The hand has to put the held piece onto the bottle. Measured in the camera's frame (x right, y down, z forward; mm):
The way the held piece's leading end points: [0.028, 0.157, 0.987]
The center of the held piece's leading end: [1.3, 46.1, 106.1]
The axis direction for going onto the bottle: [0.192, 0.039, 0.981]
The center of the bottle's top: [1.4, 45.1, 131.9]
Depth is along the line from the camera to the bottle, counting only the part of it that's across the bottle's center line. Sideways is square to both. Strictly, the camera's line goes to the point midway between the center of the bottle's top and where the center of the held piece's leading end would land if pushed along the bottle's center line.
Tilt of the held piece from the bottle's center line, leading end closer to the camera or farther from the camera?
farther
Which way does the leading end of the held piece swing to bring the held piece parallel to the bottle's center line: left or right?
right
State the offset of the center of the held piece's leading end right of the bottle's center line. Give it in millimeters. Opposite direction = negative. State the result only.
5.2
